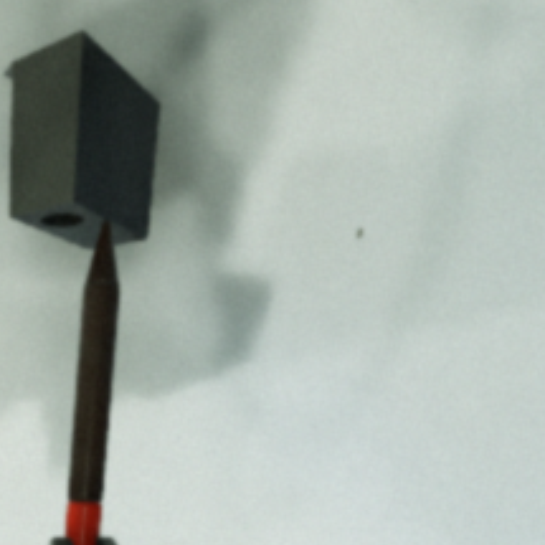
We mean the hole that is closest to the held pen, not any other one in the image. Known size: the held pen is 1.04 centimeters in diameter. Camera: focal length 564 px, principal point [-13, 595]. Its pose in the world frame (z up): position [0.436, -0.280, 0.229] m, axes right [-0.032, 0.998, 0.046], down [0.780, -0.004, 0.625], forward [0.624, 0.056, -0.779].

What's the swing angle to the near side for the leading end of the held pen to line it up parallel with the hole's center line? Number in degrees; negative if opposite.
9

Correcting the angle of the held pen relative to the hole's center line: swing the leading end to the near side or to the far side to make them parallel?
near side

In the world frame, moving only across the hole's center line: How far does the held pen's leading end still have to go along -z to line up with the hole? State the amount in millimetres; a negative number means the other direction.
2.2

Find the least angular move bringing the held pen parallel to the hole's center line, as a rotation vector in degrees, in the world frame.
[-1, 8, 2]

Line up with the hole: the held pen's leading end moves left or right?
left

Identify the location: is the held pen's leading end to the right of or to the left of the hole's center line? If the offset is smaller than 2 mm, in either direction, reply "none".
right

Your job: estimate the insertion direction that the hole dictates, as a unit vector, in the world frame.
[-0.94, 0.00, -0.34]

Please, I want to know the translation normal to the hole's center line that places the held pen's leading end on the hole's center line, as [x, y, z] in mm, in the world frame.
[0.8, -11.8, -2.2]

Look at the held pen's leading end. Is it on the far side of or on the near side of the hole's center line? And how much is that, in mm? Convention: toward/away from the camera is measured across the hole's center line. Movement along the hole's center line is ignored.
0.0 mm

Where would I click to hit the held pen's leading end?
[106, 222]

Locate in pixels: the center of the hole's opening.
[62, 220]

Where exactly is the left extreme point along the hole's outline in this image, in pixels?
[40, 221]

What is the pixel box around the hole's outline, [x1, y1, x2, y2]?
[40, 213, 83, 226]

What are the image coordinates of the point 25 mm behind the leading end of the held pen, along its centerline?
[98, 321]

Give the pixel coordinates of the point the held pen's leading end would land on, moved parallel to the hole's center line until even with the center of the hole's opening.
[106, 219]
